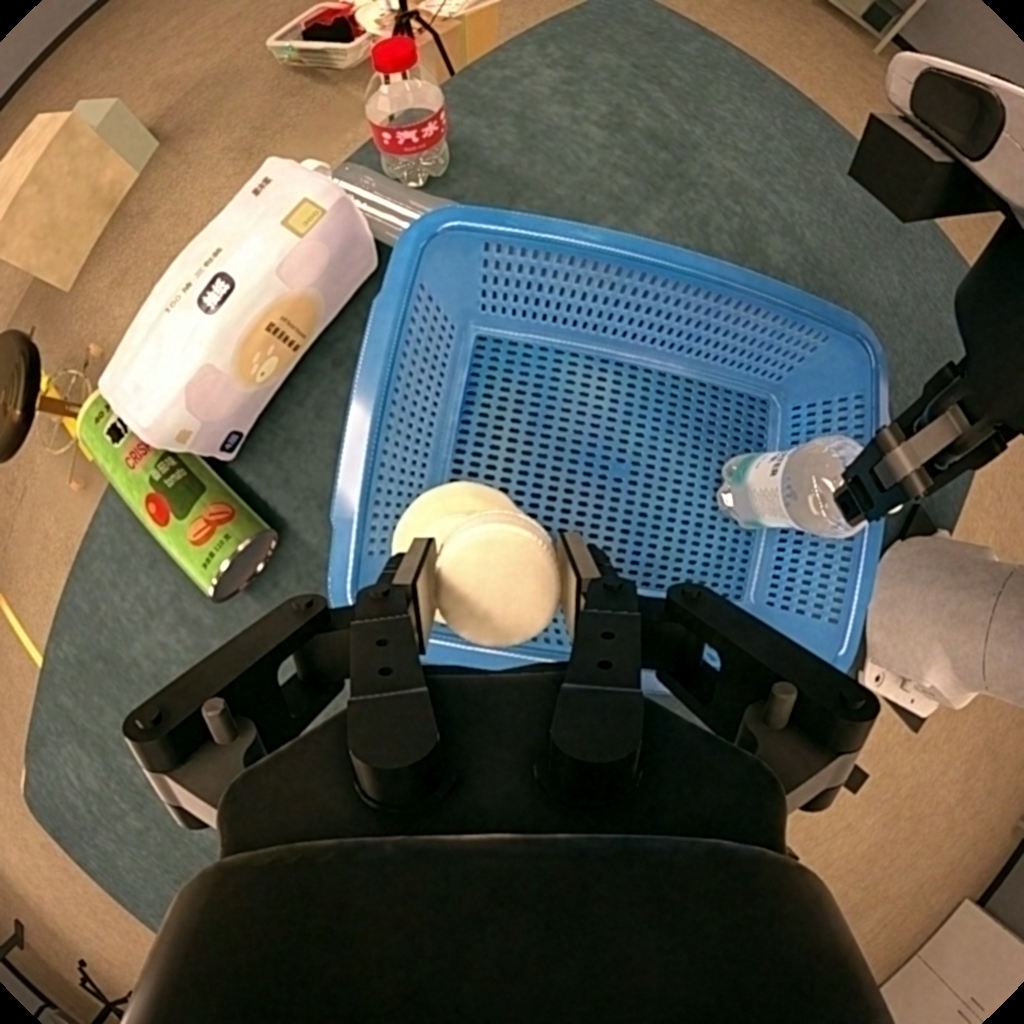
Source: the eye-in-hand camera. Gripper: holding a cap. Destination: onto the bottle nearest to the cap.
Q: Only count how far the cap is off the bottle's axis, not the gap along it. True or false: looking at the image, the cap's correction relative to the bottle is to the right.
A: False
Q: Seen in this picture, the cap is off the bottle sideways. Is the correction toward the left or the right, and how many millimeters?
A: Toward the left, 14.1 mm
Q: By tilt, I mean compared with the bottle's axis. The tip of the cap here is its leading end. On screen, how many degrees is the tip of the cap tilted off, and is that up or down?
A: 11°, up
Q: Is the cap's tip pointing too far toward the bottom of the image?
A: No
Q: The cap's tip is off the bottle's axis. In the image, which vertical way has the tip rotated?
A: Up
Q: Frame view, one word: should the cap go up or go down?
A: down
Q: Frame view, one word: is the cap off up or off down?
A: up
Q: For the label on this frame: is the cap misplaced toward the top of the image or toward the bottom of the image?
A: Top
